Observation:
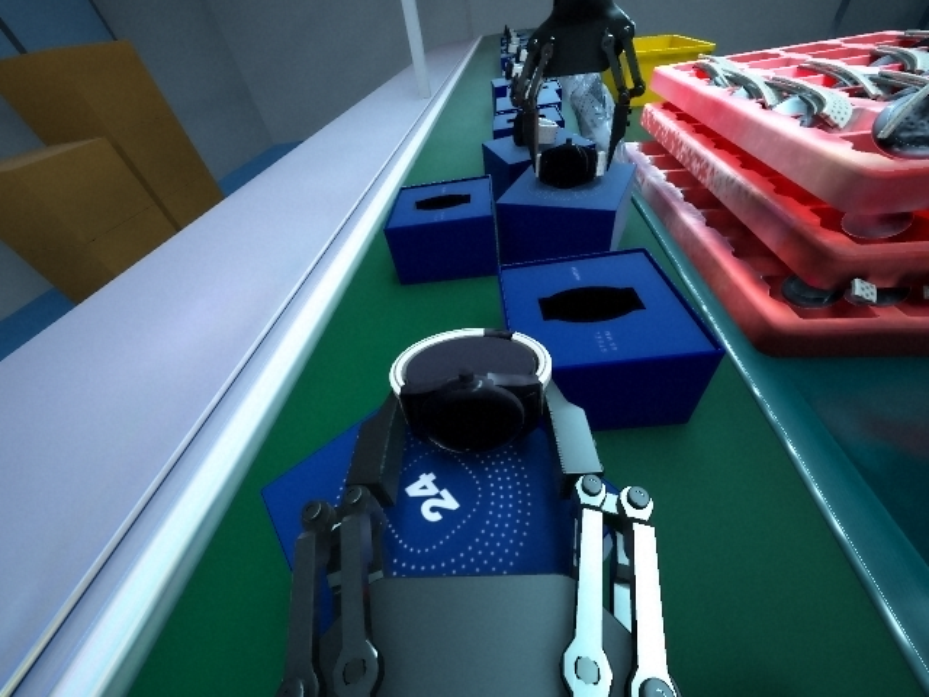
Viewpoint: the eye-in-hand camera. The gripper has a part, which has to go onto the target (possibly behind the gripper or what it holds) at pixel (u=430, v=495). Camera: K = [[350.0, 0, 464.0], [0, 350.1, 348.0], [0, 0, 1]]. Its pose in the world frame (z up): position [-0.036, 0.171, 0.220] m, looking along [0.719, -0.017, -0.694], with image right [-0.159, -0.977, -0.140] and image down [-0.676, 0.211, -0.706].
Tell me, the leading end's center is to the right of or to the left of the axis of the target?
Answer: right
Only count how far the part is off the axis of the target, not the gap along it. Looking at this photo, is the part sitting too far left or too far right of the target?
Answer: It's sitting too far right.
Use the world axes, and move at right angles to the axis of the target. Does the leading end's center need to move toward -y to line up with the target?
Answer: no
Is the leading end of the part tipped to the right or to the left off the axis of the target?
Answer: left
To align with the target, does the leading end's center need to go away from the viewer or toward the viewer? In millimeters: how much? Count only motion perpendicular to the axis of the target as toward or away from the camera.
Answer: toward, 6.4 mm
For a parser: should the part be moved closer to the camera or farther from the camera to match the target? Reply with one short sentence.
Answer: It should be moved closer to the camera.
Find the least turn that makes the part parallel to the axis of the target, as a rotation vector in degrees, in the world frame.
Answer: [-3, -6, 0]
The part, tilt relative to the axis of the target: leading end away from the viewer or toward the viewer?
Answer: toward
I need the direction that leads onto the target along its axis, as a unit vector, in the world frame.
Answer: [0.00, 0.00, -1.00]
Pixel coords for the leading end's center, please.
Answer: (476, 448)
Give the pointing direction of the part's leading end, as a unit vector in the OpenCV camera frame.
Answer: [0.11, 0.78, 0.62]
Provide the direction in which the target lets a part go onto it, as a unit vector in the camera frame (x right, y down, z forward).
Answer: [0.14, 0.71, 0.69]
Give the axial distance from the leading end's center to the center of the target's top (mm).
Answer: 12.8 mm
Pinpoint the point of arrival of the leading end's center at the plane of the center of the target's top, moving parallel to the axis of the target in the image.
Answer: (479, 461)
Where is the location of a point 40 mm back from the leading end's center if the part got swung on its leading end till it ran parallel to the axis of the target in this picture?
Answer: (464, 394)
